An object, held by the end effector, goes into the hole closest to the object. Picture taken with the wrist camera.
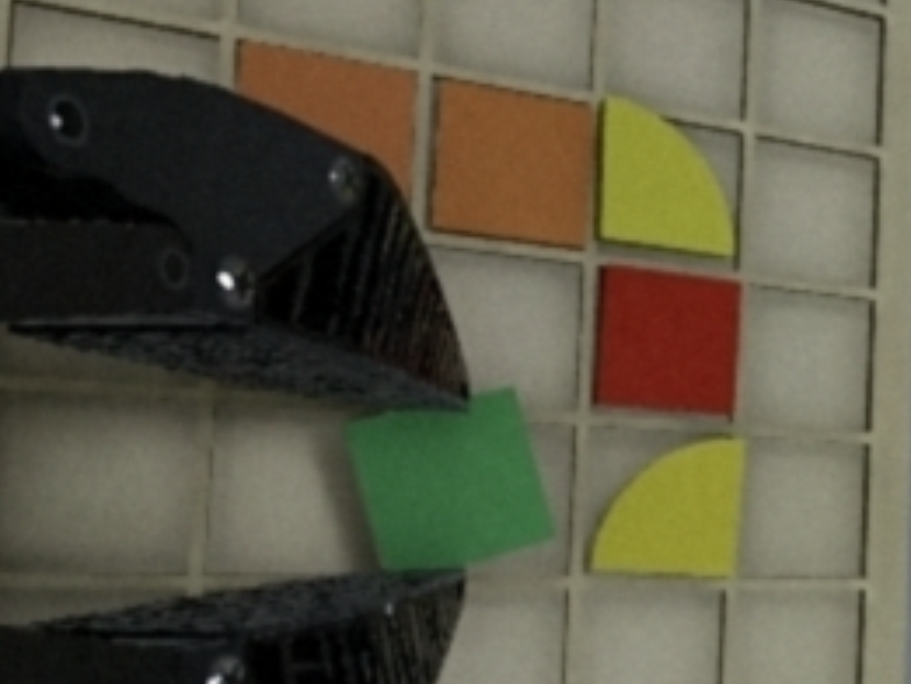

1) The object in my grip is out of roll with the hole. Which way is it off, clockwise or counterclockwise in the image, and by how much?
Counterclockwise, by 18°.
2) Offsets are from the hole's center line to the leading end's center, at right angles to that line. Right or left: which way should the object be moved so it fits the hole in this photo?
right
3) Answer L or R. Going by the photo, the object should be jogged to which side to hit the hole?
R
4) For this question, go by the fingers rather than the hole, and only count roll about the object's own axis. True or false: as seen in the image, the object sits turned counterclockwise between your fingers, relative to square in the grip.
True
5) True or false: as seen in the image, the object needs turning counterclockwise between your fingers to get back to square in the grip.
False
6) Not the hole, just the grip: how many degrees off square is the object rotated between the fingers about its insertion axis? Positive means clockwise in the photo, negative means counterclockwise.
-16°
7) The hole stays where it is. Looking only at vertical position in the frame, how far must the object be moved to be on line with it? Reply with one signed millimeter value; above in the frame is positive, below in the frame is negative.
-2.5 mm
